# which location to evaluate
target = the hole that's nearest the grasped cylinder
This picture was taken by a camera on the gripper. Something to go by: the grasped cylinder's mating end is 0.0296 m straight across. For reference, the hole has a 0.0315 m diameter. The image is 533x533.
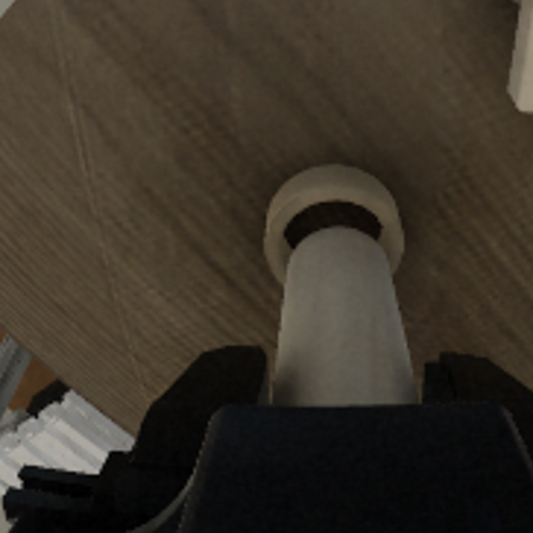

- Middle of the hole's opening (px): (334, 249)
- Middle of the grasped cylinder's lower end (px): (338, 274)
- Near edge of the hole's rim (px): (330, 201)
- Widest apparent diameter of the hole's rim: 110 px
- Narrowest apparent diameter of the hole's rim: 93 px
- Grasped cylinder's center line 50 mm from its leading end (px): (347, 364)
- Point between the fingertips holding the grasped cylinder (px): (345, 394)
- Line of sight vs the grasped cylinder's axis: 24.1°
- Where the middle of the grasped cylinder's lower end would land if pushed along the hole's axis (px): (337, 259)
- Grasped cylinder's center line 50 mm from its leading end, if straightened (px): (348, 393)

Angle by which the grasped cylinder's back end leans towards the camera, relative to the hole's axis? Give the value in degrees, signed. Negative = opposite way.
+9.5

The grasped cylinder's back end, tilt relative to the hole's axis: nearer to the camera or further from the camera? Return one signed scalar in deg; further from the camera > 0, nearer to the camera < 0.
-9.5

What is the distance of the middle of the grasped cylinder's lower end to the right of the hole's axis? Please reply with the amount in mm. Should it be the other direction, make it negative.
+0.5

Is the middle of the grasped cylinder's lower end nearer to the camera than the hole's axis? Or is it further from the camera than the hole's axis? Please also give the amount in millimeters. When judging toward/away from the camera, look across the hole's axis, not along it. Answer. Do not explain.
Further, 3.4 mm

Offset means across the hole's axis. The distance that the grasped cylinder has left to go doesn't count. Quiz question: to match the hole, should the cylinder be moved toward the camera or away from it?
Toward it
